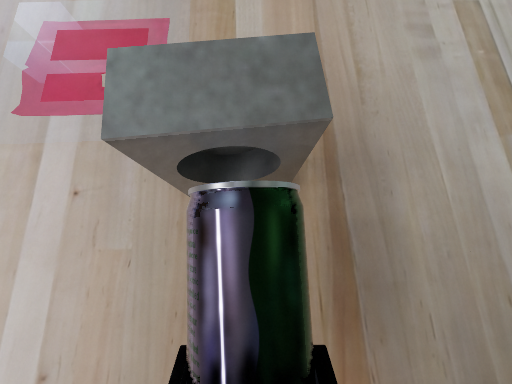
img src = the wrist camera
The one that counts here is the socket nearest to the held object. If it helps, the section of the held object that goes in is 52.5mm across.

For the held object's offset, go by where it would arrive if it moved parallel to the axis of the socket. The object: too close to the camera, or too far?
Too close

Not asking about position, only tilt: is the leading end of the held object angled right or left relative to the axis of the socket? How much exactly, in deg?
3 degrees right

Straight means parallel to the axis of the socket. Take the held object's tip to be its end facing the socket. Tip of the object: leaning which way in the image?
Right

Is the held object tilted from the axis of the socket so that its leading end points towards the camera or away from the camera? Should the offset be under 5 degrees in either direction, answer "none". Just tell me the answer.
Towards

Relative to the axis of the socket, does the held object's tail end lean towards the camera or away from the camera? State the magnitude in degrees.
7 degrees away

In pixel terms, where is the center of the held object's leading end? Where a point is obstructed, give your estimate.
[245, 189]

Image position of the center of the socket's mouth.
[230, 169]

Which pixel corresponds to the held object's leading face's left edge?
[190, 191]

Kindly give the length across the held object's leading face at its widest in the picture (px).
112

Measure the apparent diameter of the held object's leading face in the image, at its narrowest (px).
14

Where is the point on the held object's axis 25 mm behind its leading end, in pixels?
[247, 243]

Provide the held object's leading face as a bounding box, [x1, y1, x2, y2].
[188, 180, 299, 195]

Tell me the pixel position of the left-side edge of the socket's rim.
[179, 173]

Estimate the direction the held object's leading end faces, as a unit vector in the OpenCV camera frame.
[-0.04, -0.99, 0.11]

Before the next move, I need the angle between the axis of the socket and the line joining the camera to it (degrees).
70

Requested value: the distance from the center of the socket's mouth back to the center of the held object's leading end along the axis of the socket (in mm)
16.4

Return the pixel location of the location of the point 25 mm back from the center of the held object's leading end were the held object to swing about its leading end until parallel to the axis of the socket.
[250, 244]

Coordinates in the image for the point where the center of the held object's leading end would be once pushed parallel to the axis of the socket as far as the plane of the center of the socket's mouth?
[241, 157]

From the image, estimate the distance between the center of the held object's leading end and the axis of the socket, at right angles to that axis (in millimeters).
16.9
